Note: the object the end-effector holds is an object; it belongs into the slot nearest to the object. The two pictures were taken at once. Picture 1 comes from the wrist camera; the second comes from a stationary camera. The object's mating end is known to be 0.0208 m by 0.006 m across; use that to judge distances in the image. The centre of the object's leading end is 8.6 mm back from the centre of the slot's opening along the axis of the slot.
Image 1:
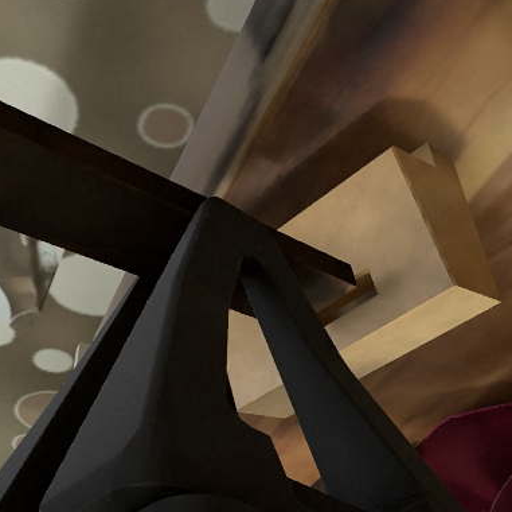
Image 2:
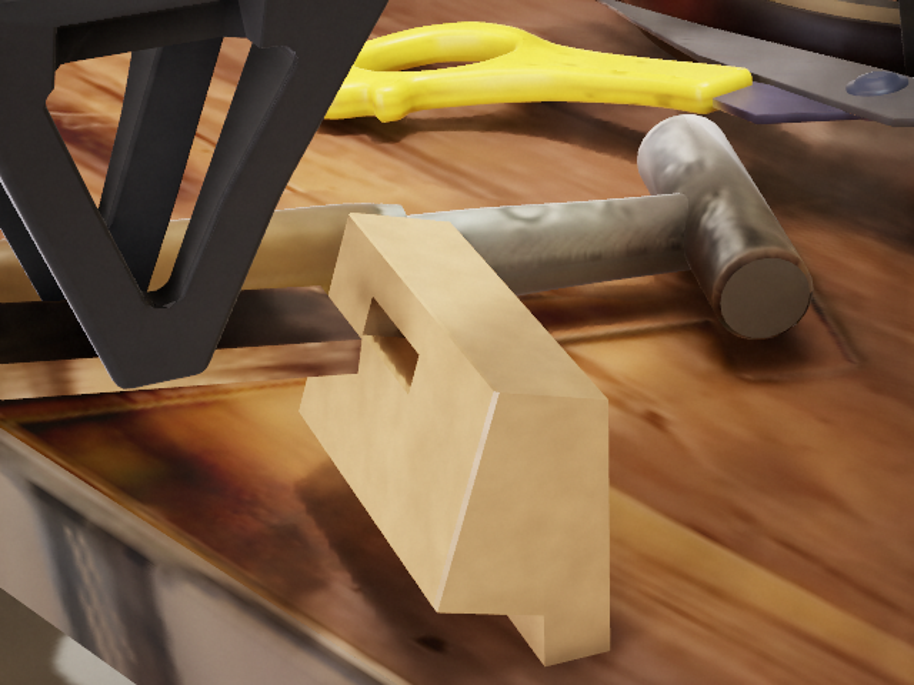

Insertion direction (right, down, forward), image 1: [0.75, 0.26, 0.61]
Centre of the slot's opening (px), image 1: [336, 303]
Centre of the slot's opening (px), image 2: [390, 344]
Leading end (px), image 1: [320, 298]
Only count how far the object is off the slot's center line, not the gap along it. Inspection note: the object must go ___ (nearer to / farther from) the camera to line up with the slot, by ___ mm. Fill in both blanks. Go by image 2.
Nearer to, 0.8 mm
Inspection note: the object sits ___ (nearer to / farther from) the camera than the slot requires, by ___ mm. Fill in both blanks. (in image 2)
Farther from, 0.8 mm
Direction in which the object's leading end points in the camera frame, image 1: [0.78, 0.35, 0.52]
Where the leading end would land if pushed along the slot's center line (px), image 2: [389, 332]
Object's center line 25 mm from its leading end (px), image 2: [192, 337]
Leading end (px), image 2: [340, 328]
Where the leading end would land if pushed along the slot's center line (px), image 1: [343, 305]
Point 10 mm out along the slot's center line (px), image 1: [309, 295]
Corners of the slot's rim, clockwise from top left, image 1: [298, 311], [367, 267], [378, 294], [306, 337]
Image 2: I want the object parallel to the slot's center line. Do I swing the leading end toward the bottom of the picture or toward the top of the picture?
Down
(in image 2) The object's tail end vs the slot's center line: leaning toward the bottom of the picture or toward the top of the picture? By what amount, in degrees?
7.3° down
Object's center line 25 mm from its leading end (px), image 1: [239, 265]
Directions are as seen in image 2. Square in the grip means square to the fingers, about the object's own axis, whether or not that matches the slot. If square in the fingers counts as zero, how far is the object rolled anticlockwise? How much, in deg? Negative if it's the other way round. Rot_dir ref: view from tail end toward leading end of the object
0.9
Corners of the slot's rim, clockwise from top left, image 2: [372, 295], [419, 354], [408, 395], [362, 334]
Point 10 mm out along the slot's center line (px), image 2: [333, 340]
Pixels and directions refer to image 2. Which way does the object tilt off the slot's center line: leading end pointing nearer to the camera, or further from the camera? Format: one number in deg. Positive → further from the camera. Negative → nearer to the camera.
-2.0
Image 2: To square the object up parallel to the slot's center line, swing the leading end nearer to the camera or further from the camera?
Further
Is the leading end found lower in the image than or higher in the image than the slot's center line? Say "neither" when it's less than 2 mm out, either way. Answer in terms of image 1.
neither
